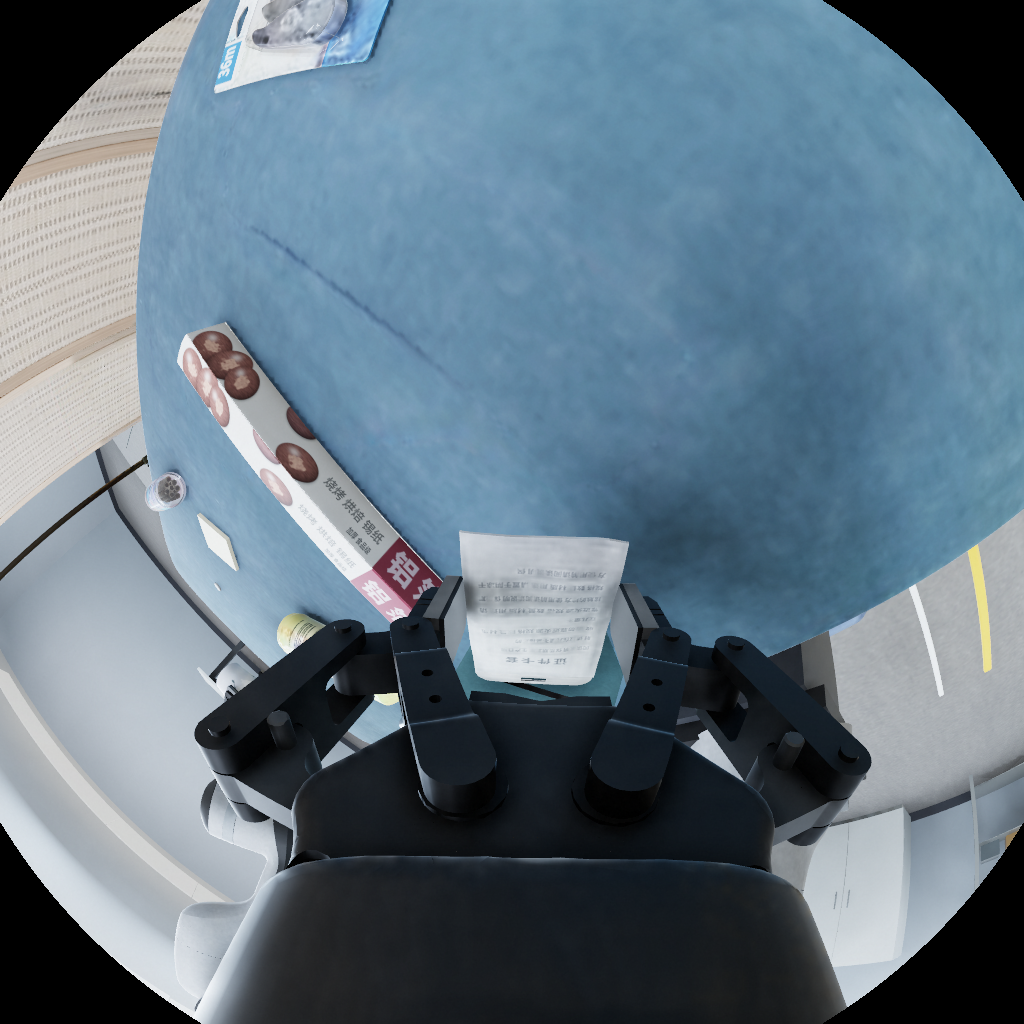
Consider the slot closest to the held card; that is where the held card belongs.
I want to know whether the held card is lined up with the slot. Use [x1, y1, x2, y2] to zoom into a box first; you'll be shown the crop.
[380, 480, 660, 760]
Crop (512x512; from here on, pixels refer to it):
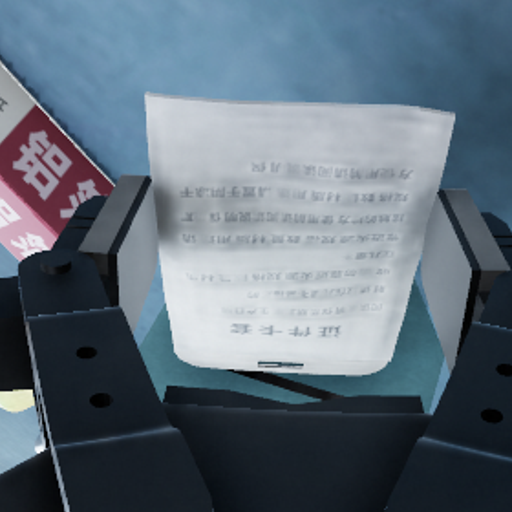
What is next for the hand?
Roll the held card 17.7 deg clockwise, as seen from its rear end. Move the held card 1.9 mm to the far side. Then push it straight in.
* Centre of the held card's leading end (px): [281, 371]
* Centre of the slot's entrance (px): [280, 382]
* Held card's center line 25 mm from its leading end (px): [284, 323]
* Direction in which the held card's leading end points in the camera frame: [0.01, 0.79, 0.61]
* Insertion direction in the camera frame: [0.01, 0.80, 0.60]
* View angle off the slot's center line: 28.8 deg
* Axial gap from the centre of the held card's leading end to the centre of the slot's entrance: 9.8 mm
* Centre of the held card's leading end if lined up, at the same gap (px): [281, 365]
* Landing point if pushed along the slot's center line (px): [280, 388]
